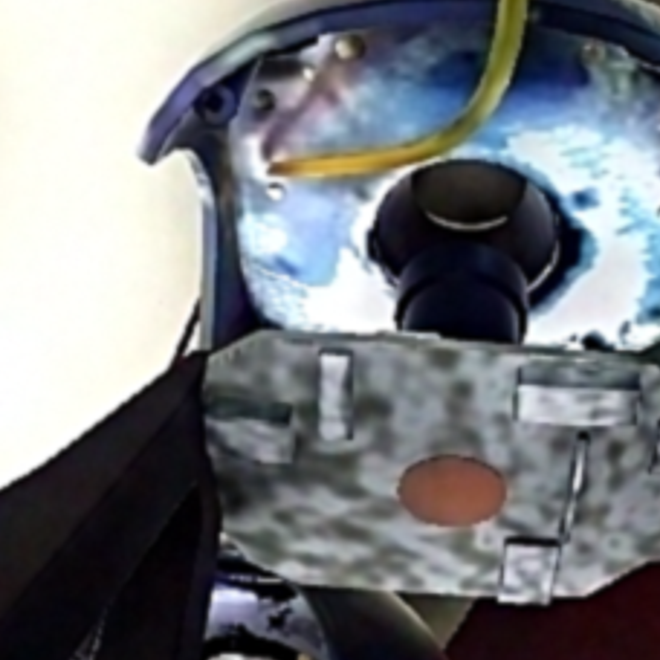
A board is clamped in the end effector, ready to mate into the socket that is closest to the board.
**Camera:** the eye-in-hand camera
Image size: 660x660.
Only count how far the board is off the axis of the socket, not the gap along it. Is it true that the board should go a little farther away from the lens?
No

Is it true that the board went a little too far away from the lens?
Yes

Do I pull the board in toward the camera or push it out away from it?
Pull it in toward the camera, 3.5 mm.
